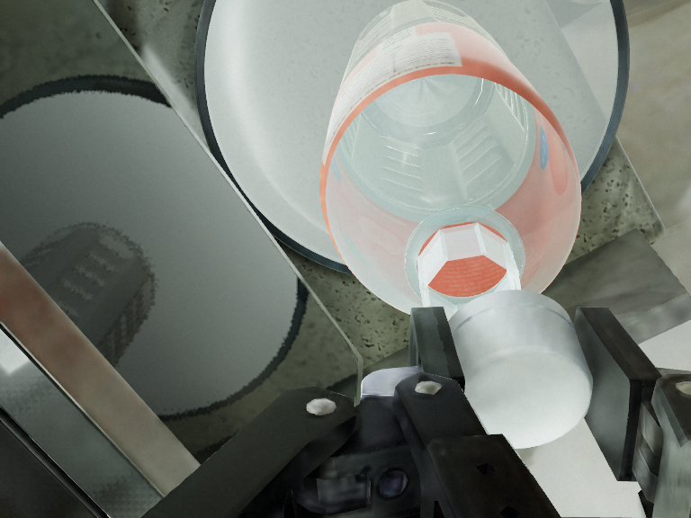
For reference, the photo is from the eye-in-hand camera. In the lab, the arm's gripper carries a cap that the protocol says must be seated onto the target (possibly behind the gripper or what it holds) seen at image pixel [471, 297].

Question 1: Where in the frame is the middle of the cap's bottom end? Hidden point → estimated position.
[506, 341]

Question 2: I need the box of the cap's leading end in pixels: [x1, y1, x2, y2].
[439, 288, 573, 390]

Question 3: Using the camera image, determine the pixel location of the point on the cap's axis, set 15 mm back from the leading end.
[518, 386]

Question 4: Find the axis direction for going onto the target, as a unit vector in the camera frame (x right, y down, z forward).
[0.06, -0.42, 0.91]

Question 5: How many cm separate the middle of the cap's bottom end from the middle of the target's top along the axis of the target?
1.03 cm

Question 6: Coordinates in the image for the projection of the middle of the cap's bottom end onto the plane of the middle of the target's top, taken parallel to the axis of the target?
[500, 320]

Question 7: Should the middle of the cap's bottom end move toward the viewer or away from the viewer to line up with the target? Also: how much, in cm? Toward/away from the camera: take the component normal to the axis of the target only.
toward, 0.81 cm

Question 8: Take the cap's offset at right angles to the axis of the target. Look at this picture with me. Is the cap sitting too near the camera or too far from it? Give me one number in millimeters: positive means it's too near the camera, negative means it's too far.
-8.1 mm

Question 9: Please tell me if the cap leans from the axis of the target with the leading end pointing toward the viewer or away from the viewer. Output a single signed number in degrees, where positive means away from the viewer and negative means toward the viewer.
-9.7

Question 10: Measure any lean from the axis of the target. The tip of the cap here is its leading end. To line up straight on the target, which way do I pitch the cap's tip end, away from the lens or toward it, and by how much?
Away from the lens, 9.7°
